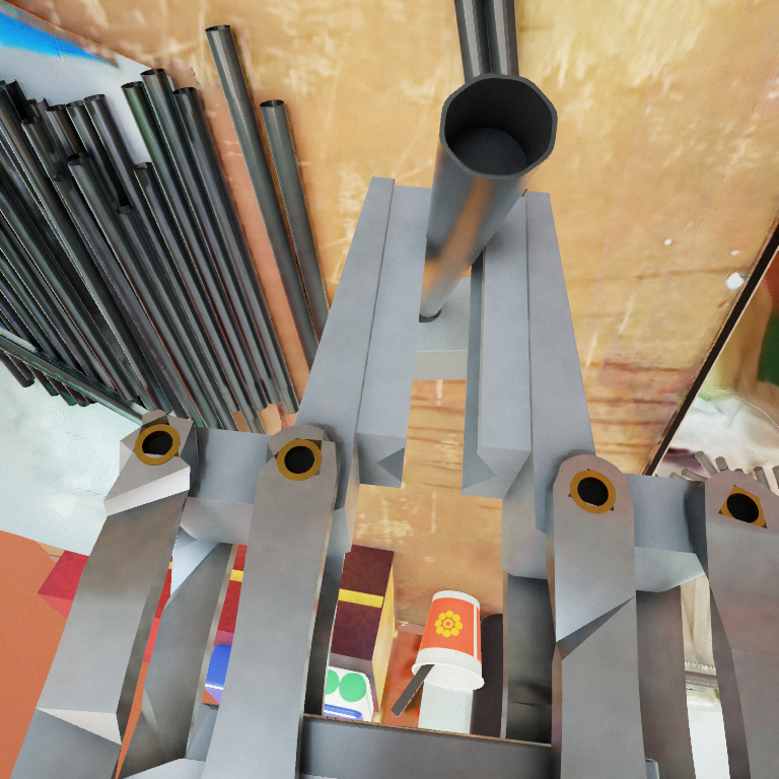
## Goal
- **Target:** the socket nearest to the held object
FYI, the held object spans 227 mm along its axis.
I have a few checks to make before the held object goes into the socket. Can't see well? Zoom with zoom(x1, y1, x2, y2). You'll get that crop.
zoom(360, 230, 470, 340)
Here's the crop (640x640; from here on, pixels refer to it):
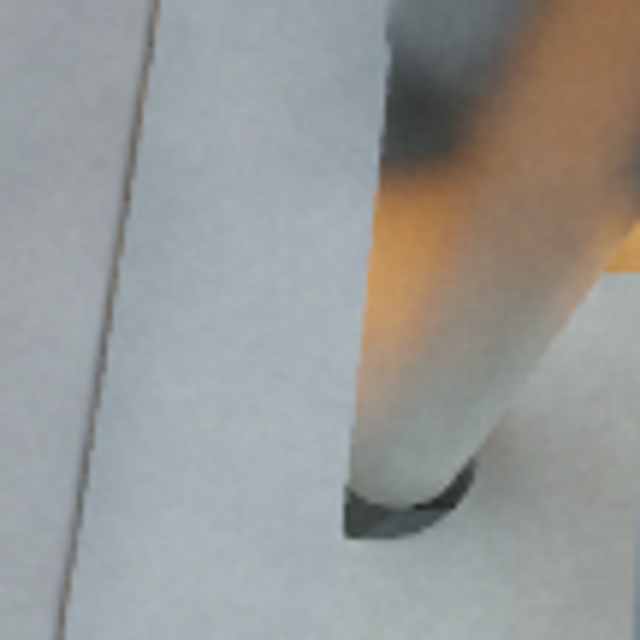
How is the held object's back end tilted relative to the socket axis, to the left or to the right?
right
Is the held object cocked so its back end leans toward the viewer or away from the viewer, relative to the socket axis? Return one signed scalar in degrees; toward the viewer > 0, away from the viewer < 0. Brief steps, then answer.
Leading end at (396, 448)
50 mm back along its center line: (417, 393)
If it were straight, that would be at (288, 141)
The difference has a component of 249.0 px toward the viewer
At about 12.06 px/mm, that's 249.0 / 12.06 = 20.6 mm
Its back end leans asin(20.6 / 50) = 24° that way, so its leading end points away from the viewer
So: 24
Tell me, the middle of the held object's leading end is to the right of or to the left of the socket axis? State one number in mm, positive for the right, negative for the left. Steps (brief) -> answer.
Leading end at (396, 448), socket at (380, 458)
Gap along the axis ≈ 2.2 mm
Pushed straight in, it lands at (400, 459)
Its miss has a component of 18.2 px to the right
Scale that way ≈ 11.5 px/mm
Offset = 18.2 / 11.5 = 1.6 mm
So: 1.6
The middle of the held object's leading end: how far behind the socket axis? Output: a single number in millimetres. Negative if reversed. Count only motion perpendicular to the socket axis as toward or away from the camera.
-0.8
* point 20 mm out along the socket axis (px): (341, 349)
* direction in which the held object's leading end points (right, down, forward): [0.04, -0.07, 1.00]
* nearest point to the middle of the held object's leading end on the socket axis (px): (376, 446)
